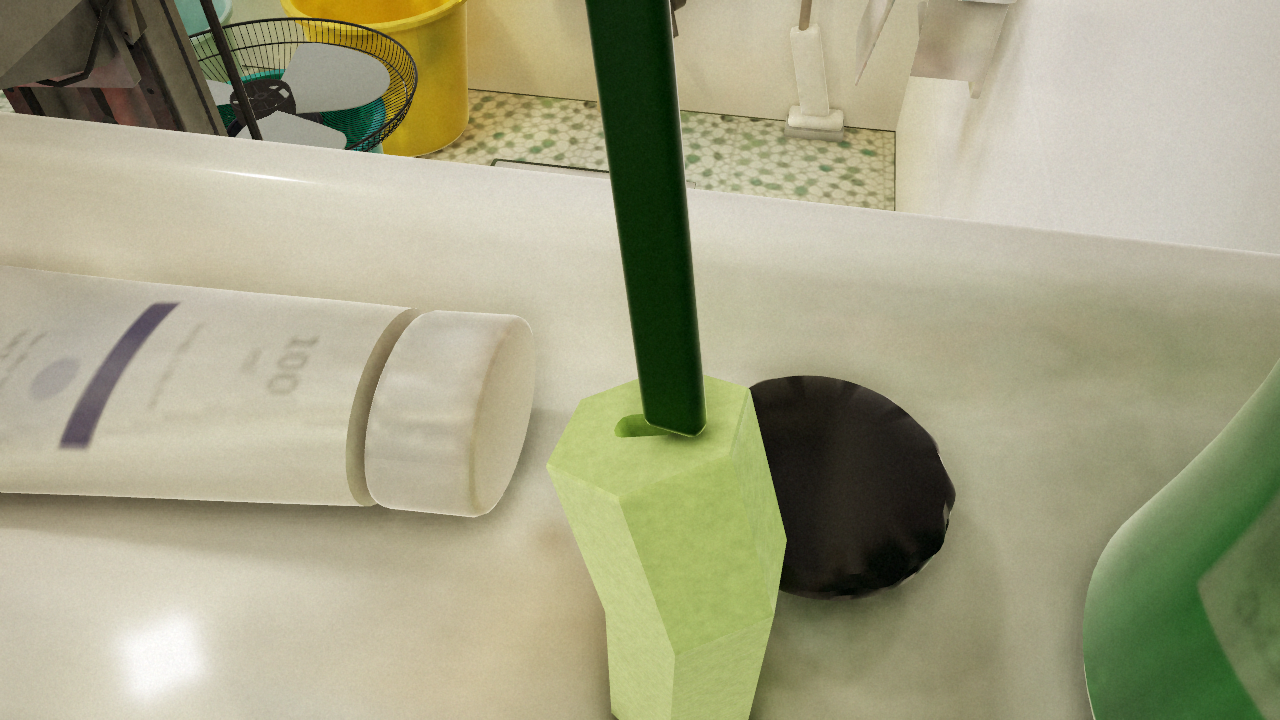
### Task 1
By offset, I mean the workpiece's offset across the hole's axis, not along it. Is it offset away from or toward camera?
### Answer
Toward
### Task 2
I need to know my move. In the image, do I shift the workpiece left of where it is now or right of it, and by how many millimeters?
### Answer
Left of it, 3.7 mm
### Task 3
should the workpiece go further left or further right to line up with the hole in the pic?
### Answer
further left
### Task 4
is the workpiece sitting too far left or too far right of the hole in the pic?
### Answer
too far right
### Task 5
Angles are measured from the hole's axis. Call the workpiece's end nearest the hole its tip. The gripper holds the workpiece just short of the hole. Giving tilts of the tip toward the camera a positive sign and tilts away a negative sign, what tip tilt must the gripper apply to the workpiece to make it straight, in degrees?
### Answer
+5°
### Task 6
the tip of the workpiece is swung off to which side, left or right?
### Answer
left
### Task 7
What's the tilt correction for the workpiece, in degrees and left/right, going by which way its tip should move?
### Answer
8° right
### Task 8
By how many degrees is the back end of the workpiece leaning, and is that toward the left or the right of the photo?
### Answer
8°, toward the right.
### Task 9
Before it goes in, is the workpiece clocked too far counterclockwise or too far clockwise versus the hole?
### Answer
clockwise
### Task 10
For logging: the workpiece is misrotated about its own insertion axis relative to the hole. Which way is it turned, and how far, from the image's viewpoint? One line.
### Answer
clockwise 17 degrees
